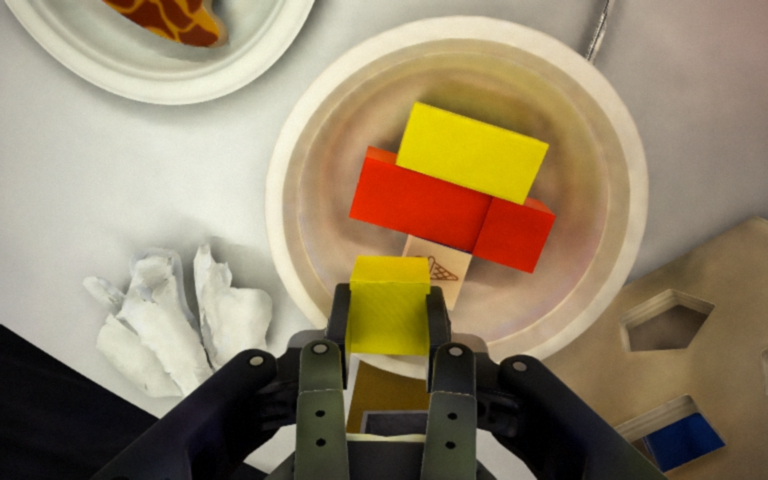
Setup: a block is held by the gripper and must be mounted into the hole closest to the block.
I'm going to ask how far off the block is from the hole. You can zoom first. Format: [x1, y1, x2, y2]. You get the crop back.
[230, 120, 590, 480]
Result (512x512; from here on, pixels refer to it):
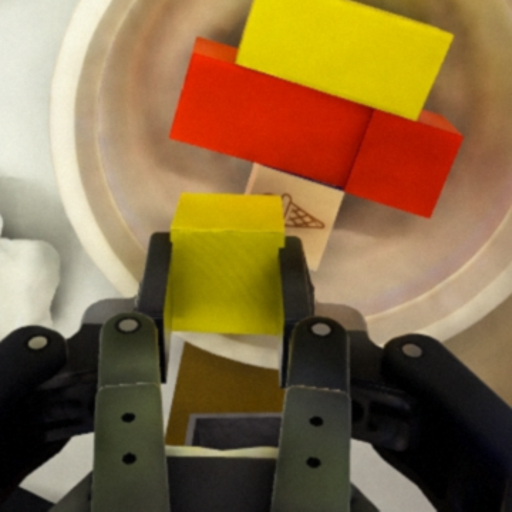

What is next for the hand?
Swing the block's rear end 5 deg left and 3 deg toward the camera, pivoting on its leading end. Shift the block 4 mm away from the camera. Then push it straight in.

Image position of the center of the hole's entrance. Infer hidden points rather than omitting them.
[239, 450]

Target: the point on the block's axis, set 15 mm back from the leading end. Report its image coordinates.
[228, 260]

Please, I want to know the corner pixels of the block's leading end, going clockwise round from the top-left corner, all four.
[180, 283], [277, 287], [280, 336], [169, 332]

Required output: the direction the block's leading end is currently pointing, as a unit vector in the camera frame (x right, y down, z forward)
[-0.02, 0.96, 0.29]

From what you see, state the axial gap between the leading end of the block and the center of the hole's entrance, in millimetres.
55

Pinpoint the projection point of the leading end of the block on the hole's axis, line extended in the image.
[227, 300]

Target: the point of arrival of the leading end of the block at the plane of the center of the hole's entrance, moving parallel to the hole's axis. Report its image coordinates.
[239, 459]
